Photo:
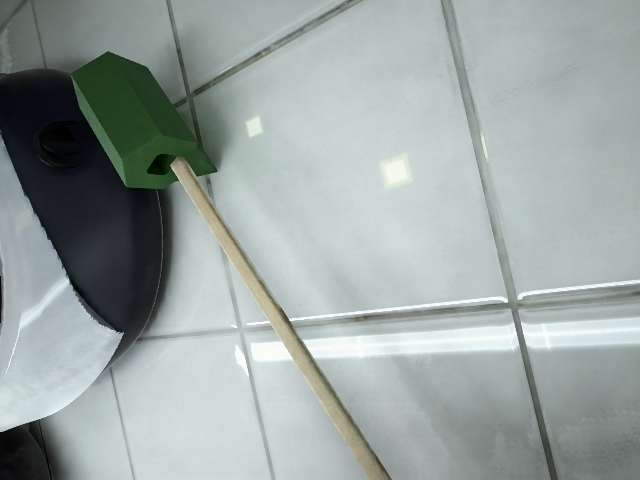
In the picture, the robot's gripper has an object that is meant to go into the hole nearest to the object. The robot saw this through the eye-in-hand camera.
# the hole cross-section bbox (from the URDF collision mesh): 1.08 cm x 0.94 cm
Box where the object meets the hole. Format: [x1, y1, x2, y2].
[100, 100, 230, 230]
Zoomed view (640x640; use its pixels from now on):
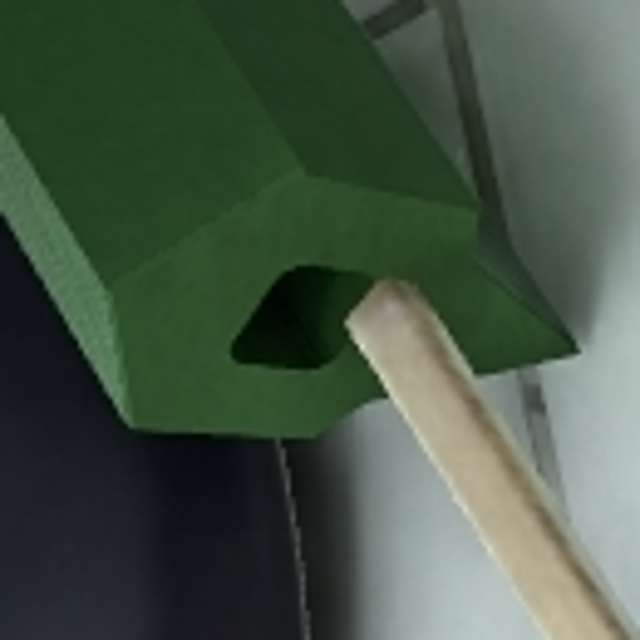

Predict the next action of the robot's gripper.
Turn the object 6 deg anticlockwise, as seen from its rear end. Shift the object 5.1 mm to the left and 3.6 mm away from the viewer. Then slide it straight in.

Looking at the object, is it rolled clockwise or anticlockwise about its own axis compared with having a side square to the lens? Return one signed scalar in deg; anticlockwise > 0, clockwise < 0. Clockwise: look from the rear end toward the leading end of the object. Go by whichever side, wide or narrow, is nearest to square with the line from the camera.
32

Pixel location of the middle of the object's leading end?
[382, 306]

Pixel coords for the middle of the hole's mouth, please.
[308, 319]

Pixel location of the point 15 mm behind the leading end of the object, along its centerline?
[480, 459]

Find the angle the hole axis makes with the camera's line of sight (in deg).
54

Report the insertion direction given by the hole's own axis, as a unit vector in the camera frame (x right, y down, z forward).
[-0.57, -0.79, 0.21]

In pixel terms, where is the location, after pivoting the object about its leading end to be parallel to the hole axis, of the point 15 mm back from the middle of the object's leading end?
[480, 459]

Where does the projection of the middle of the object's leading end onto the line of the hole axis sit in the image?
[335, 362]

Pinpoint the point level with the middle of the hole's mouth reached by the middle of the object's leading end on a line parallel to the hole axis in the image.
[354, 263]
